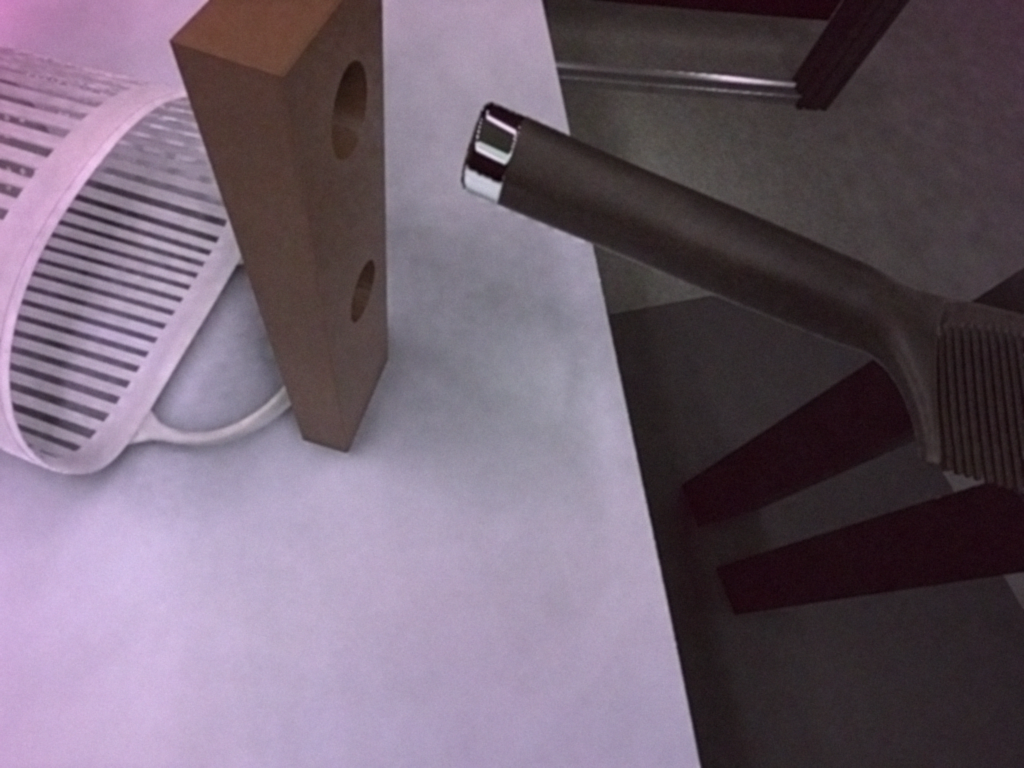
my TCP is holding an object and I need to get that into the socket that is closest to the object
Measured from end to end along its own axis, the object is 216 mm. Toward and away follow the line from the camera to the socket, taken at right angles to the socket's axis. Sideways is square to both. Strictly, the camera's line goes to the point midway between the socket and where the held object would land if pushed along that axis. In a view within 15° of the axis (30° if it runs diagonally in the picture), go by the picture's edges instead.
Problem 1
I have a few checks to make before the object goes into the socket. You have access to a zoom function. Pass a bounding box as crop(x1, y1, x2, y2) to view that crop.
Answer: crop(320, 0, 870, 550)
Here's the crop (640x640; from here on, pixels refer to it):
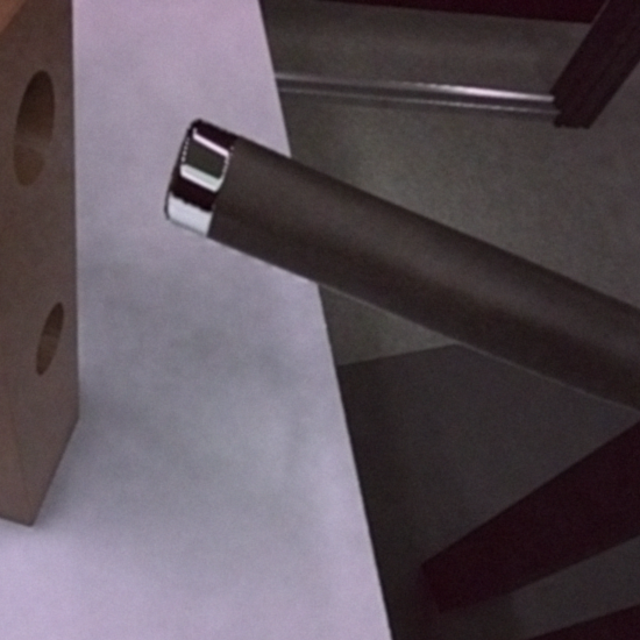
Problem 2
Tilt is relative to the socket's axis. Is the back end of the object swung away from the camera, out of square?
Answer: Yes
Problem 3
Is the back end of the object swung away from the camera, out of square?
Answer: Yes
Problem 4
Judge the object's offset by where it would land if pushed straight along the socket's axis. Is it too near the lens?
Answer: Yes
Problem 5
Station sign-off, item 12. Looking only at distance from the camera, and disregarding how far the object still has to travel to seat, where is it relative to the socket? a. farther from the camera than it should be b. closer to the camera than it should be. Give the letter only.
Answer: b
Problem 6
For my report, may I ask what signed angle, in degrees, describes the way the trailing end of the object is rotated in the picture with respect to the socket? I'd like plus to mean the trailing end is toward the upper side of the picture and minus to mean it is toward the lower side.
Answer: -3°
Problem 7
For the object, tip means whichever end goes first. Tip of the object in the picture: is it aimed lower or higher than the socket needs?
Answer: higher
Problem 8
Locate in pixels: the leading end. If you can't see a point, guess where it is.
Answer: (176, 168)
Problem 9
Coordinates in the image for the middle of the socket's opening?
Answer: (35, 130)
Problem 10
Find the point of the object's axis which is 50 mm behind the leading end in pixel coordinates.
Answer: (425, 265)
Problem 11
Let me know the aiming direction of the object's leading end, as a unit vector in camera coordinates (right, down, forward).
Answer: [-0.94, -0.33, -0.10]
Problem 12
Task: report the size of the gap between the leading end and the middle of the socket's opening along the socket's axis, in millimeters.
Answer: 27 mm
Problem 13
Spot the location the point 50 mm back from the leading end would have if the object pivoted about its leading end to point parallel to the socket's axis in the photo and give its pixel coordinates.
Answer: (434, 250)
